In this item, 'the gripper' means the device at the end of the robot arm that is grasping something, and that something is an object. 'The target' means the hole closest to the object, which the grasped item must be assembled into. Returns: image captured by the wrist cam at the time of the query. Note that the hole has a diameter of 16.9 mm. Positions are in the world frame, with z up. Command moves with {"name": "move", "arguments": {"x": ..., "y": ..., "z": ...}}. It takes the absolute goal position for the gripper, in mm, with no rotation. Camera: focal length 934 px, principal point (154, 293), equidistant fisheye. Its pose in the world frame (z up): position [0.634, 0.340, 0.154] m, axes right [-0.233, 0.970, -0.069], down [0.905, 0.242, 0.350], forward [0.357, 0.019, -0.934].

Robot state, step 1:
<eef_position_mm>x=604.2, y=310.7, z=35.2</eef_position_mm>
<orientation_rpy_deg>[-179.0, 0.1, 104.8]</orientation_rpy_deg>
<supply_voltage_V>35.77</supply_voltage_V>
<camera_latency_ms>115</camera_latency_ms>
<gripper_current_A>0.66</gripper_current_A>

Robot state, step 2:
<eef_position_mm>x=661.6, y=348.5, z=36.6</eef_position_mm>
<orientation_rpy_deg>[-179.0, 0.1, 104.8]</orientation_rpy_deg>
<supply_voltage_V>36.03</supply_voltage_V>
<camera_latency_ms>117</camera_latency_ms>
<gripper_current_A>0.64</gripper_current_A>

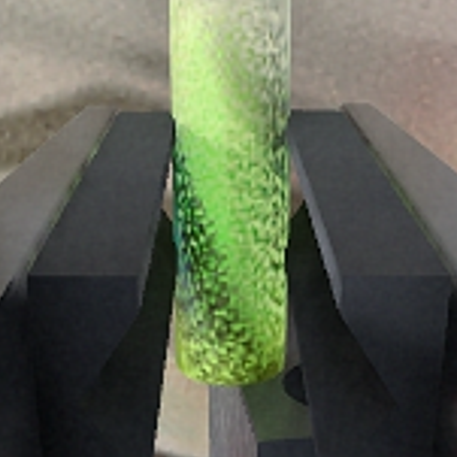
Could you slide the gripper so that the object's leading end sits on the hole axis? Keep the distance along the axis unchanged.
{"name": "move", "arguments": {"x": 657.5, "y": 363.2, "z": 39.4}}
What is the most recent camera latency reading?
117 ms
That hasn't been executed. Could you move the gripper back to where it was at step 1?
{"name": "move", "arguments": {"x": 604.2, "y": 310.7, "z": 35.2}}
